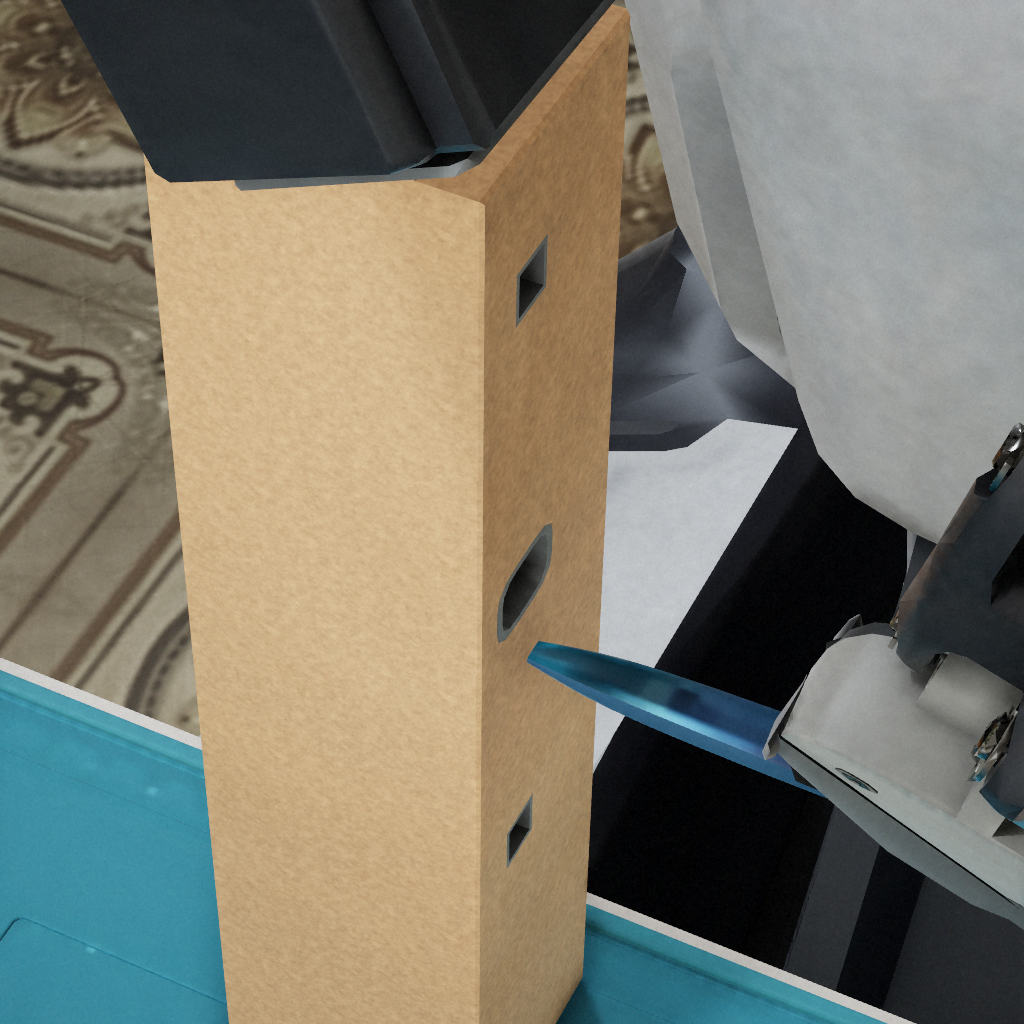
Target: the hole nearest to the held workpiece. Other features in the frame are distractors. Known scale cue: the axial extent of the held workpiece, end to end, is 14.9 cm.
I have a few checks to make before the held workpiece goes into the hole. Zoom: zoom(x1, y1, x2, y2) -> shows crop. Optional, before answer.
zoom(390, 420, 760, 790)
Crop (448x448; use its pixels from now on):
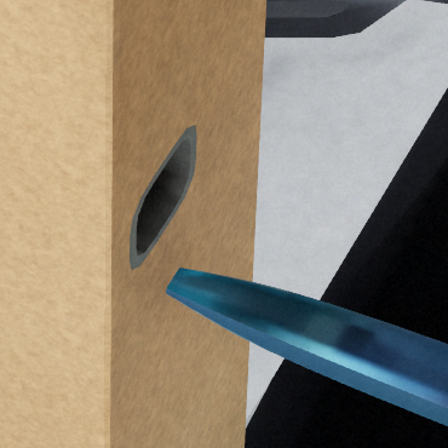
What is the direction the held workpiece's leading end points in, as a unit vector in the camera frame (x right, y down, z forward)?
[-0.90, -0.33, 0.31]
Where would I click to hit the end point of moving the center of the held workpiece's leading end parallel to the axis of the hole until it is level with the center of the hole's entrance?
(140, 268)
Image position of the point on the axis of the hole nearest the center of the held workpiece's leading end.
(197, 209)
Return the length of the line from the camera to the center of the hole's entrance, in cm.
37.7 cm
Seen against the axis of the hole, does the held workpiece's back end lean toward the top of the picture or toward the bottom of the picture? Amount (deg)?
0°
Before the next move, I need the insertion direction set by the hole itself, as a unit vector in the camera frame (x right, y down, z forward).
[-0.90, -0.33, 0.30]
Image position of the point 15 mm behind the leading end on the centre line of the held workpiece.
(306, 330)
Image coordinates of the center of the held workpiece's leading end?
(173, 280)
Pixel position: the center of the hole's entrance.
(163, 197)
